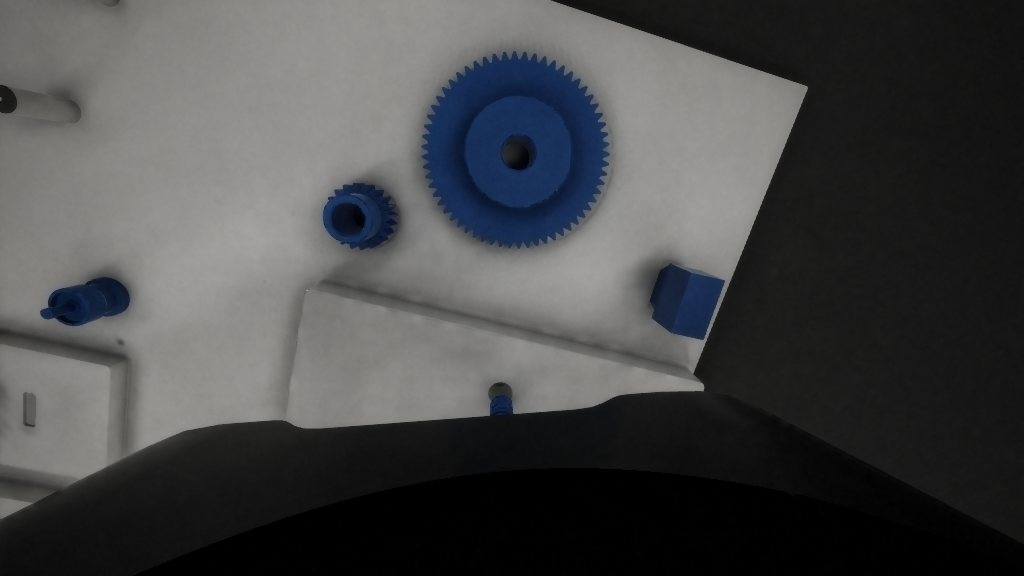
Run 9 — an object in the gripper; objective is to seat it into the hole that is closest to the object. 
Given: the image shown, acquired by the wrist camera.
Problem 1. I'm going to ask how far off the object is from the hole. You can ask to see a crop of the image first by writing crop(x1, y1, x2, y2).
crop(450, 350, 550, 450)
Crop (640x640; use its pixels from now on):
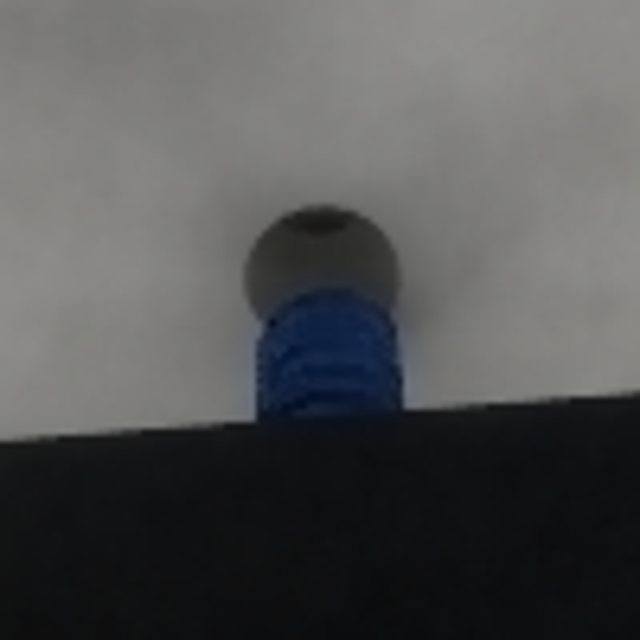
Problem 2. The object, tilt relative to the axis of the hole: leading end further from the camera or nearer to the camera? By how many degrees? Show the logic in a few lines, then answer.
Leading end at (328, 347)
10 mm back along its center line: (331, 446)
If it were straight, that would be at (332, 443)
The difference has a component of 2.6 px further from the camera
At about 16.64 px/mm, that's 2.6 / 16.64 = 0.2 mm
Its back end leans asin(0.2 / 10) = 1° that way, so its leading end points nearer to the camera
Final answer: 1° nearer
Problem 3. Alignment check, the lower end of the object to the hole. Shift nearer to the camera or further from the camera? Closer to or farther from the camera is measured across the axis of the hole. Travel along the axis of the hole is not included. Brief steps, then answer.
Leading end at (328, 347), hole at (322, 279)
Gap along the axis ≈ 3.1 mm
Pushed straight in, it lands at (326, 319)
Its miss has a component of 40.5 px further from the camera
Scale that way ≈ 15.5 px/mm
Offset = 40.5 / 15.5 = 2.6 mm
Final answer: nearer
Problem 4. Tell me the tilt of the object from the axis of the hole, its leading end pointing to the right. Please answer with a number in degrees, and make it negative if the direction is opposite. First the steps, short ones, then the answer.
Leading end at (328, 347)
10 mm back along its center line: (331, 446)
If it were straight, that would be at (332, 443)
The difference has a component of 1.3 px to the left
At about 18.66 px/mm, that's 1.3 / 18.66 = 0.1 mm
Its back end leans asin(0.1 / 10) = 1° that way, so its leading end points to the right
Final answer: 1
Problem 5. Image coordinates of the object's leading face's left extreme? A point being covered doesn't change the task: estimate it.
(255, 350)
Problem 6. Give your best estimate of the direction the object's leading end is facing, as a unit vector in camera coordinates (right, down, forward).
[-0.04, -0.25, 0.97]
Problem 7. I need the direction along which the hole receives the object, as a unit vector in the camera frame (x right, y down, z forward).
[-0.05, -0.24, 0.97]
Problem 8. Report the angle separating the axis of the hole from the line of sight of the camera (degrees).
29
